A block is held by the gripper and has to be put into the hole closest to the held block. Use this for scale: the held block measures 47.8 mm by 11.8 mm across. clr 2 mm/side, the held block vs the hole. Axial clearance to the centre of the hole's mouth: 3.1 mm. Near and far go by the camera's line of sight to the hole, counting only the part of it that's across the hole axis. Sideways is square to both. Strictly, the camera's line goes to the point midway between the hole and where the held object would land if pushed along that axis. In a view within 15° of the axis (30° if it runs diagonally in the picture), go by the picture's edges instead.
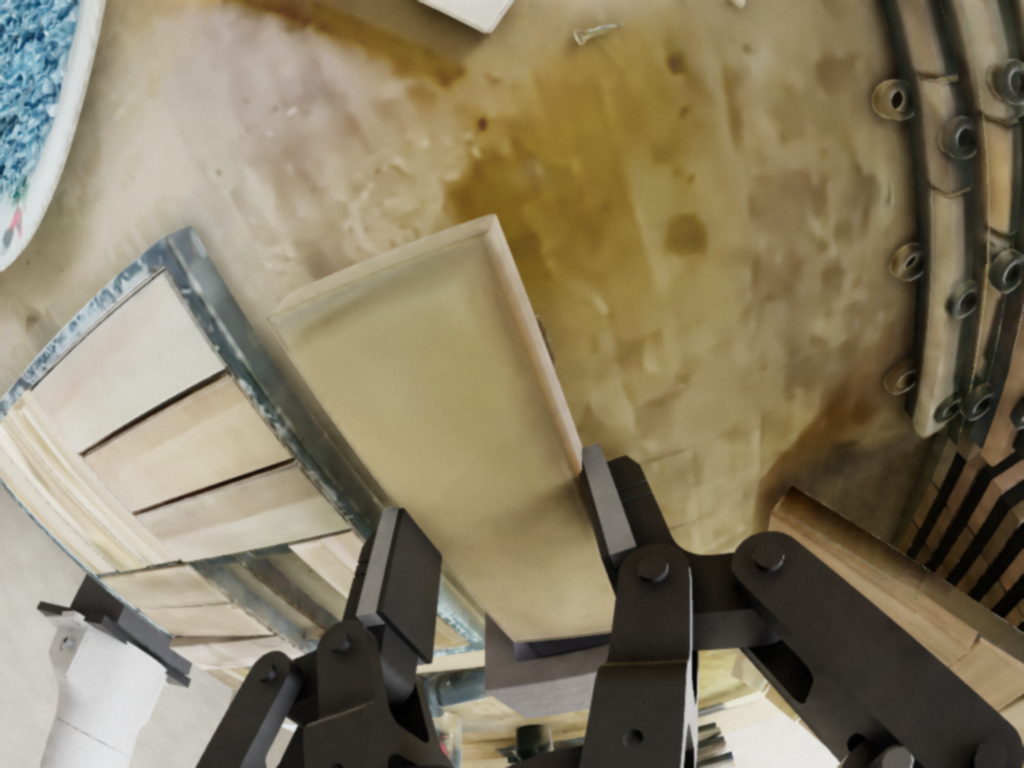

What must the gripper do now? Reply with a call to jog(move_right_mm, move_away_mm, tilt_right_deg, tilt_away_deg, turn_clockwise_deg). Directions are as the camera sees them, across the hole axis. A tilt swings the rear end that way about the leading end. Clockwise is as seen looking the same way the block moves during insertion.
jog(-0.3, -2.5, -1, 1, -6)

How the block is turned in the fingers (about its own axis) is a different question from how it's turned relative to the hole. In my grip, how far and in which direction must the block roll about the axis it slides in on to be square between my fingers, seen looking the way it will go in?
9° counterclockwise

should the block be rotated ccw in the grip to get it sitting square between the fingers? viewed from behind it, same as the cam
yes

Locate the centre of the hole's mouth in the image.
(578,632)

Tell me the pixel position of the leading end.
(573,624)

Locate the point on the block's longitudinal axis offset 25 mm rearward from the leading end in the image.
(556,595)

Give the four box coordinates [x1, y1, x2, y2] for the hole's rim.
[513, 598, 648, 662]

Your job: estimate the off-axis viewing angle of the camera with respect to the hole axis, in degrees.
27

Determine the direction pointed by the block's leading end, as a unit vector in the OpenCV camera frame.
[0.33, 0.77, 0.54]

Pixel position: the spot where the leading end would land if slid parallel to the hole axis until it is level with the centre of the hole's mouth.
(575,627)

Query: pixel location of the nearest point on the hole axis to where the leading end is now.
(576,629)
